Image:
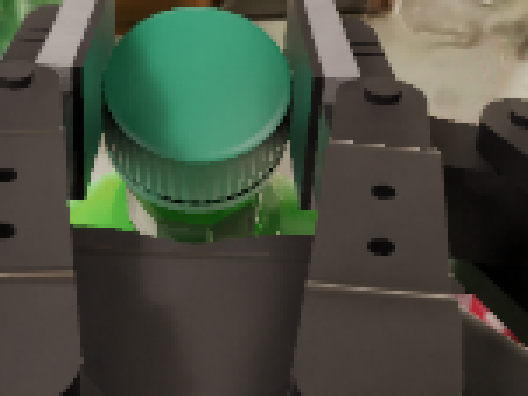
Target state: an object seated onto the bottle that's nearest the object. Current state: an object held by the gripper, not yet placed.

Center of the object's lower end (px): (195, 130)
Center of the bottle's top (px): (196, 172)
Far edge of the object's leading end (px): (196, 56)
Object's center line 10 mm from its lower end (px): (197, 99)
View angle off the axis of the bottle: 32°
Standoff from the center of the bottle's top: 12.9 mm
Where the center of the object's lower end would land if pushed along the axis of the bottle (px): (195, 170)
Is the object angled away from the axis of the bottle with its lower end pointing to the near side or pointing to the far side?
Far side
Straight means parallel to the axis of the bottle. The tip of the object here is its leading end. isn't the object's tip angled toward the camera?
no
